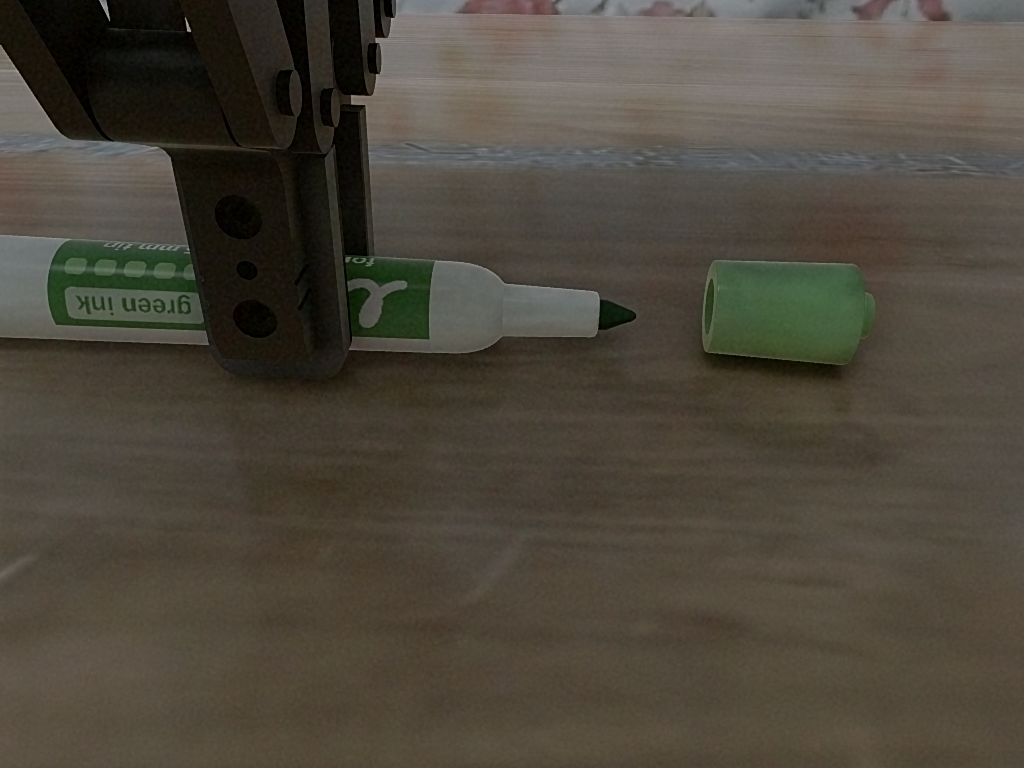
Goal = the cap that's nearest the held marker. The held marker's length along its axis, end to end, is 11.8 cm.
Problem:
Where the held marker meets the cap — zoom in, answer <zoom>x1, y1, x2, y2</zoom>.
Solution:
<zoom>490, 180, 790, 480</zoom>
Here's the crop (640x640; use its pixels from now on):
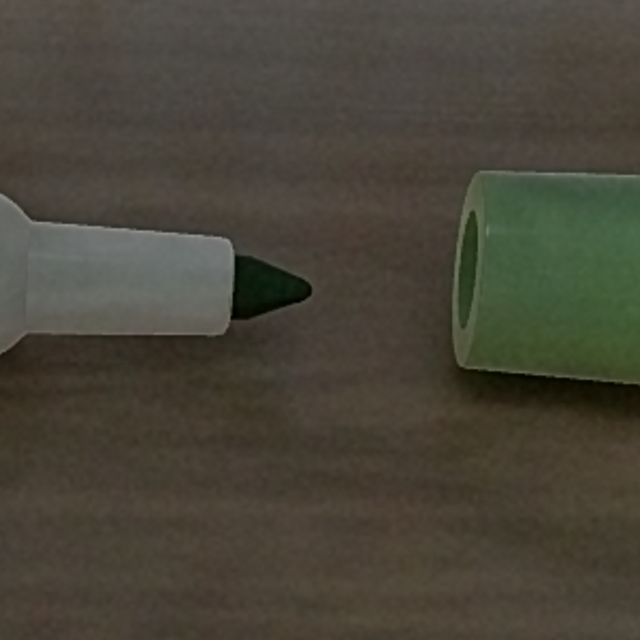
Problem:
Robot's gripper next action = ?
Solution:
Swing the held marker's rear end 4 degrees further from the camera, pivoting on its leading end. Shift the held marker 2.4 mm toward the top of the picture and 1.2 mm nearer to the camera. Then slide it straight in.
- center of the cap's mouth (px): (467, 269)
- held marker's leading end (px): (310, 290)
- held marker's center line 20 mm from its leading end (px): (65, 279)
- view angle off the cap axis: 82 degrees
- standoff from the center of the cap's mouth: 12.2 mm
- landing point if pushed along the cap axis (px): (462, 299)
